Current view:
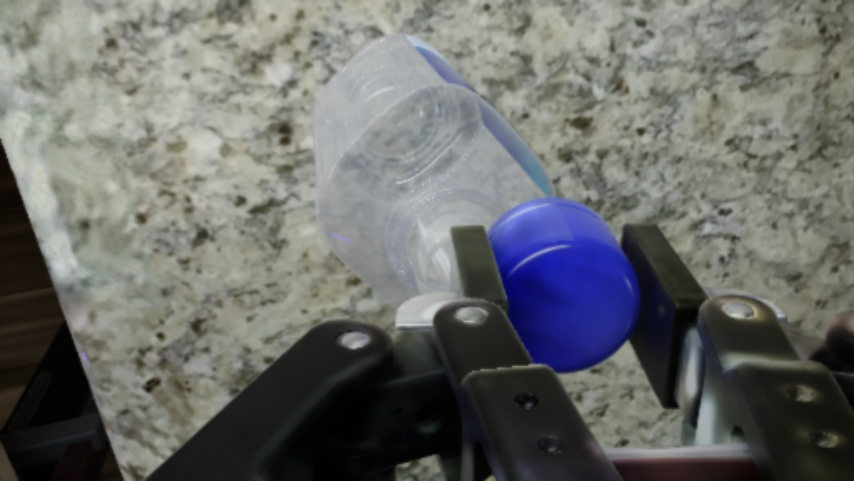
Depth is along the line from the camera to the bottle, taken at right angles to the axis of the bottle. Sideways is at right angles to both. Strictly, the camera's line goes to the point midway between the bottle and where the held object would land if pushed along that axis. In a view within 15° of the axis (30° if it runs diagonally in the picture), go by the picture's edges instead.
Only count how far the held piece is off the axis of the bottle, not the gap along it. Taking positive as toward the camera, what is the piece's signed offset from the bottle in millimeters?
+0.9 mm
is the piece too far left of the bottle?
no
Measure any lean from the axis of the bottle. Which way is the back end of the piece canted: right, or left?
It's canted left.
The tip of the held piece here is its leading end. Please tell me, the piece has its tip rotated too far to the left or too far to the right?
Too far to the right.
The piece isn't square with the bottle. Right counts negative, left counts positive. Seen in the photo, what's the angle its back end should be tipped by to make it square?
-6°
